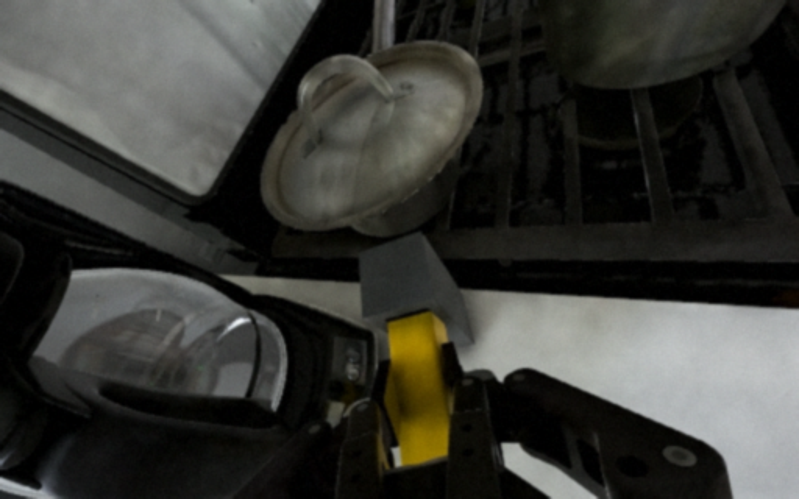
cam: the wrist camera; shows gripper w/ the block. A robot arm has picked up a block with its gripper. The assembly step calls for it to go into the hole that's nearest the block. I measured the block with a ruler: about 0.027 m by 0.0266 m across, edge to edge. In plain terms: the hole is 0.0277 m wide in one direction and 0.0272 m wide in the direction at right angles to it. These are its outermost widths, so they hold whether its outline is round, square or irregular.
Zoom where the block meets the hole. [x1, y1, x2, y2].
[260, 269, 490, 499]
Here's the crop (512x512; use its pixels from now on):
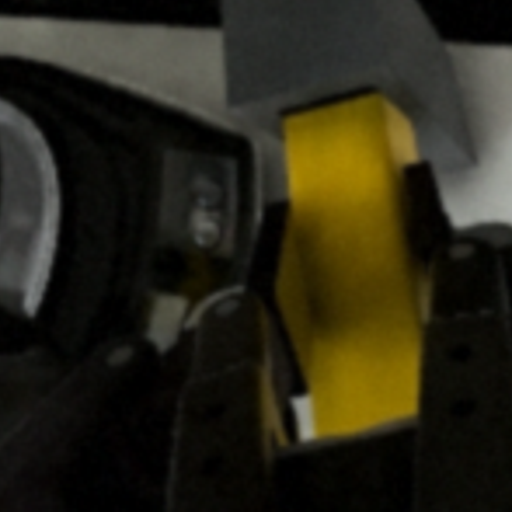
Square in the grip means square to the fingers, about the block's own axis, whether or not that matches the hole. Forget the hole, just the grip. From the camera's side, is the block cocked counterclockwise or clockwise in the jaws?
counterclockwise
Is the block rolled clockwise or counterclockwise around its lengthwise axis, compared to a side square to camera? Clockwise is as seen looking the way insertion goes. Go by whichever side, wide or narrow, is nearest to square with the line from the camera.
counterclockwise
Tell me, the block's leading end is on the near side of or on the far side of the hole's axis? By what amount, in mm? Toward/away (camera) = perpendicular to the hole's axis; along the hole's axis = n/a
Unclear from this view: somewhere between 4.0 mm to the near side and 7.0 mm to the far side. I'd look again from closer, or from another side.
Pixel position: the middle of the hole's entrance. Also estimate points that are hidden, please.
[342, 113]
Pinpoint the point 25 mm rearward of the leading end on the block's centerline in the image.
[363, 217]
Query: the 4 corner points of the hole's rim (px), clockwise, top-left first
[274, 111], [373, 84], [405, 116], [316, 139]
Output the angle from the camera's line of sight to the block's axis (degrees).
70.4
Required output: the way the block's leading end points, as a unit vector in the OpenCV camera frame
[-0.12, -0.83, 0.55]
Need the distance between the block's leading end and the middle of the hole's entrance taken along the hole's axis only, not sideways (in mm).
2.4
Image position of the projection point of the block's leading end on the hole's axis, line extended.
[343, 122]
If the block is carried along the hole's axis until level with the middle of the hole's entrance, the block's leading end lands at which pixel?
[347, 110]
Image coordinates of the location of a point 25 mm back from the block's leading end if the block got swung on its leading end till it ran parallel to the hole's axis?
[363, 217]
